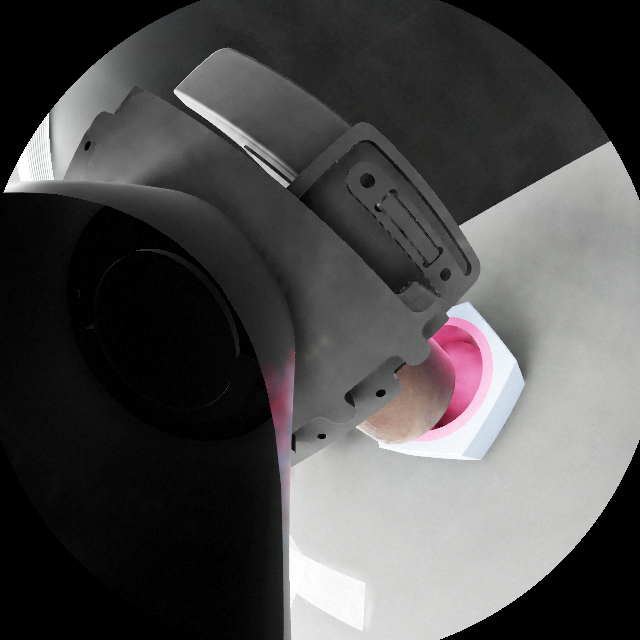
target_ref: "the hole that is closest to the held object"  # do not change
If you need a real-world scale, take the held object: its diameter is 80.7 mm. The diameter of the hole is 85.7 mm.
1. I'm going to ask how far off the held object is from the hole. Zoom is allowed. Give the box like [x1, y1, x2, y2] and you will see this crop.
[310, 320, 540, 550]
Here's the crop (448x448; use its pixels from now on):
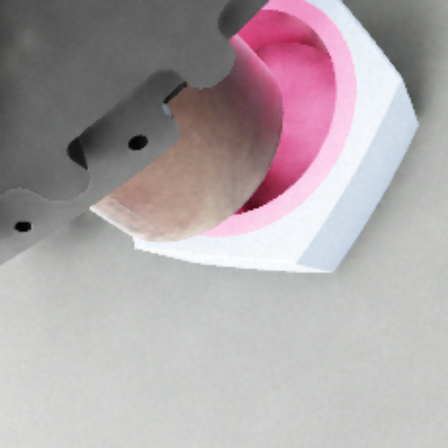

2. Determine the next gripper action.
Swing the held object's rear end 5.7° down in the image and 7.7° closer to the camera, pivoting on its leading end. Move the held object 20.4 mm up in the image. Then slide it straight in.
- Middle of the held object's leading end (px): (187, 141)
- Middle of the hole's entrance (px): (231, 106)
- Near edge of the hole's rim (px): (316, 157)
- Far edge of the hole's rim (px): (167, 67)
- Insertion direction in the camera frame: [0.76, 0.51, 0.41]
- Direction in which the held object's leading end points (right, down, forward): [0.74, 0.62, 0.28]
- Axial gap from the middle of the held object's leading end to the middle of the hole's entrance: 9.1 mm
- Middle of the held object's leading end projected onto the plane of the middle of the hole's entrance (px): (199, 148)
